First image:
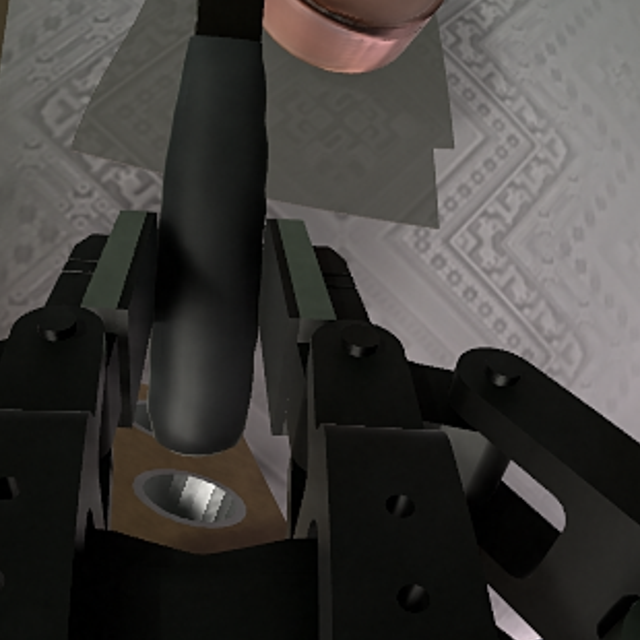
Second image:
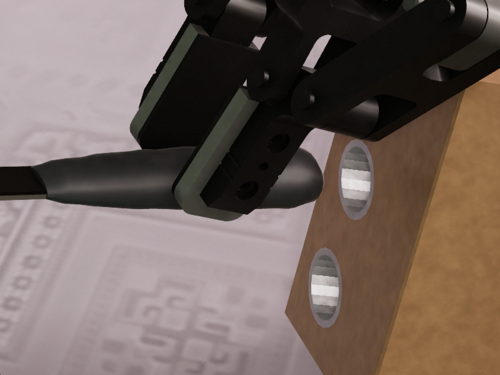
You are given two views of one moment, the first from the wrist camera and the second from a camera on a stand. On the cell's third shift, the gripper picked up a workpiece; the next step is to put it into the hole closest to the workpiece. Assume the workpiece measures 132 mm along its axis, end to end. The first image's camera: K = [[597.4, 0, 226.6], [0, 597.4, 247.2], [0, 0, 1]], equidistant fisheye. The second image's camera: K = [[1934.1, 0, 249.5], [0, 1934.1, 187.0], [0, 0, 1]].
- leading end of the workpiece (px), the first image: x=194, y=448
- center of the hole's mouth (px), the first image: x=190, y=497
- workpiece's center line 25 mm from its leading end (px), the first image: x=204, y=345
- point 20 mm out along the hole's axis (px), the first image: x=216, y=428
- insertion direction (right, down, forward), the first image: [-0.31, 0.93, 0.18]
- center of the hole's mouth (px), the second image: x=355, y=179
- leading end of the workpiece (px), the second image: x=314, y=174
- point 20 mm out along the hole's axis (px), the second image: x=291, y=171
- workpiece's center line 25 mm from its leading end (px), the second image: x=238, y=176
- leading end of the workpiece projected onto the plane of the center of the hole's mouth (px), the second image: x=361, y=180
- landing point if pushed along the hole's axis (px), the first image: x=176, y=498
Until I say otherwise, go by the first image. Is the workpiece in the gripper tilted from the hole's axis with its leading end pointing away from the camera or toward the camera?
away
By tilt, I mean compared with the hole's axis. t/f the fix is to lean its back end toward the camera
false
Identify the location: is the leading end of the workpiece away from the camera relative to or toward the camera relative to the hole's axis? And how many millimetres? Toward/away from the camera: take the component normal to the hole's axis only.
2.6 mm toward
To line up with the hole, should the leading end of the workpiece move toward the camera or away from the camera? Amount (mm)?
2.6 mm away
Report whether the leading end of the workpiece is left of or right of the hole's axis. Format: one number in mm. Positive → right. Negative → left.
-2.9
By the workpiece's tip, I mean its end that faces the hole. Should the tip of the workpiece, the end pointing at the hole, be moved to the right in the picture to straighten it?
No
